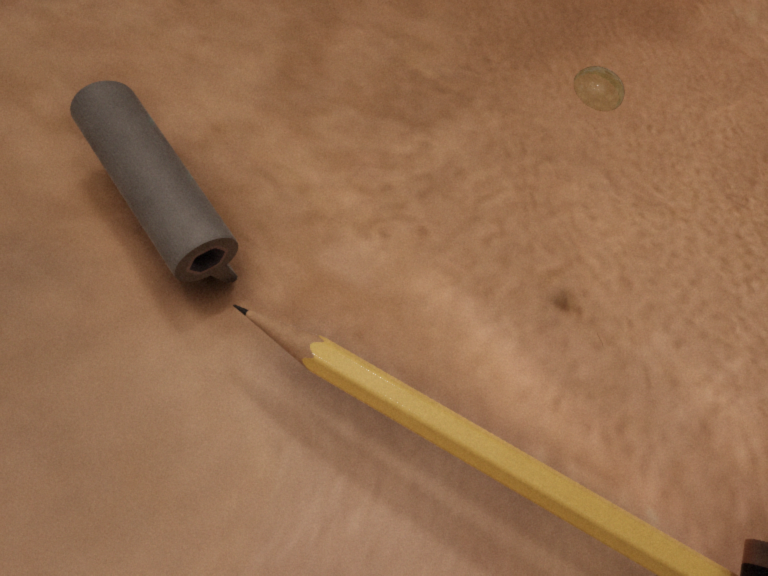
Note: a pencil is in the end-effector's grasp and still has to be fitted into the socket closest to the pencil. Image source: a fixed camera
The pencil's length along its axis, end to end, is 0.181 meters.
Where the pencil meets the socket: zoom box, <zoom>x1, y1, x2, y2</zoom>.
<zoom>100, 110, 410, 420</zoom>
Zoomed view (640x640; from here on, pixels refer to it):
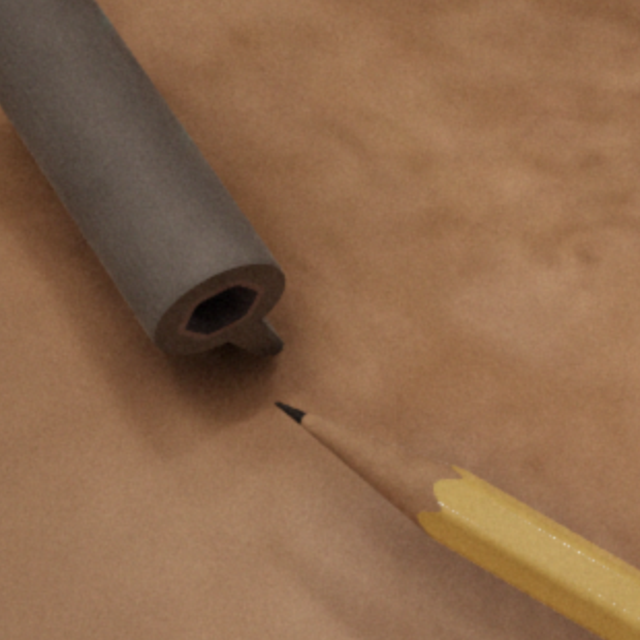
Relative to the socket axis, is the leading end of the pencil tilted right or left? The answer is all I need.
left
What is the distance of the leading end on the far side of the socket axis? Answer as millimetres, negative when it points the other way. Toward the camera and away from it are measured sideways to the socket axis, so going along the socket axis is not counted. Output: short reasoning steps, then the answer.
Leading end at [275, 402], socket at [222, 310]
Gap along the axis ≈ 13.9 mm
Pushed straight in, it lands at [205, 297]
Its miss has a component of 19.6 px to the near side
Scale that way ≈ 4.45 px/mm
Offset = 19.6 / 4.45 = 4.4 mm
So: -4.4
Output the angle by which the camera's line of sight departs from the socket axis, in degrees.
63°
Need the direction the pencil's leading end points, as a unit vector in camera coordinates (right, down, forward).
[-0.87, -0.48, 0.11]
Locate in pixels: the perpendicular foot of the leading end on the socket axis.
[289, 411]
